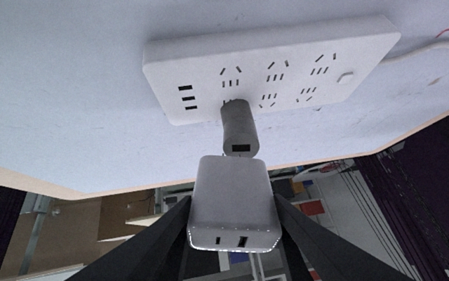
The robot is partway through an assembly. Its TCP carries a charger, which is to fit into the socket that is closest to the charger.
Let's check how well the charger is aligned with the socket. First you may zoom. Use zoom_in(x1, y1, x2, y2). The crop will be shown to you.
zoom_in(200, 140, 300, 240)
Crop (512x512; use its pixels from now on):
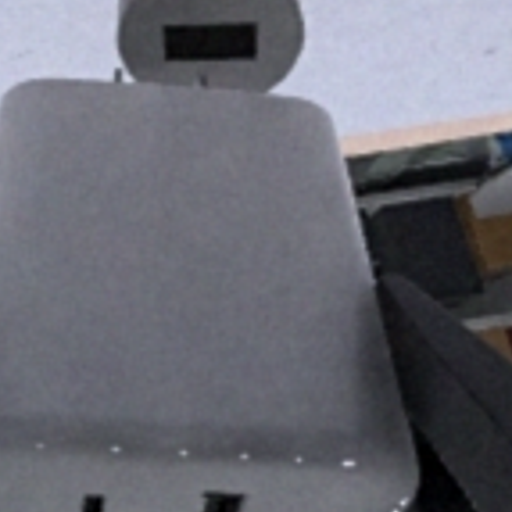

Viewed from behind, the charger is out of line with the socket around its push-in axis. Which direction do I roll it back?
Counterclockwise

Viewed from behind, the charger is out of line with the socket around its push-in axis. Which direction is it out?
Clockwise

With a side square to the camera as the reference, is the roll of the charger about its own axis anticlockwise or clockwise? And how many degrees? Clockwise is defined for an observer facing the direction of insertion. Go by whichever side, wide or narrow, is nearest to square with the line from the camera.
clockwise, 7.7°

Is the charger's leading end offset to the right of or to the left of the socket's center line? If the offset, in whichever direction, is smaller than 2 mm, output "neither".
left

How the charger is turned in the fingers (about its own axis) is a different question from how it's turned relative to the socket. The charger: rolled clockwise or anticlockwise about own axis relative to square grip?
clockwise

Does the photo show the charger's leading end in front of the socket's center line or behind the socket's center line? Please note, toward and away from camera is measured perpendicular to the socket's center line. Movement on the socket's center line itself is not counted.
in front

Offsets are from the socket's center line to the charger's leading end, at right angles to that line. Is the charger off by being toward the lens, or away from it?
Toward the lens, 5.5 mm.

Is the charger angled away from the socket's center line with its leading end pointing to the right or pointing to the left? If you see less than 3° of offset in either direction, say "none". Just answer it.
none

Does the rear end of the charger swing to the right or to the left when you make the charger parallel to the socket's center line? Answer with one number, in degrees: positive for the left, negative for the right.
+0.7
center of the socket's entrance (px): (210, 42)
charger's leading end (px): (158, 77)
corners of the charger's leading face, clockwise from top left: (114, 62), (205, 69), (200, 93), (112, 86)
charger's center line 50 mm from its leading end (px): (165, 369)
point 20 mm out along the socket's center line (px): (216, 124)
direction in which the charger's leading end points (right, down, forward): [0.01, -0.61, 0.79]
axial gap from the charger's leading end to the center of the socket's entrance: 14.7 mm
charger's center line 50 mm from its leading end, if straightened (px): (160, 370)
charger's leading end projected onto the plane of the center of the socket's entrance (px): (157, 20)
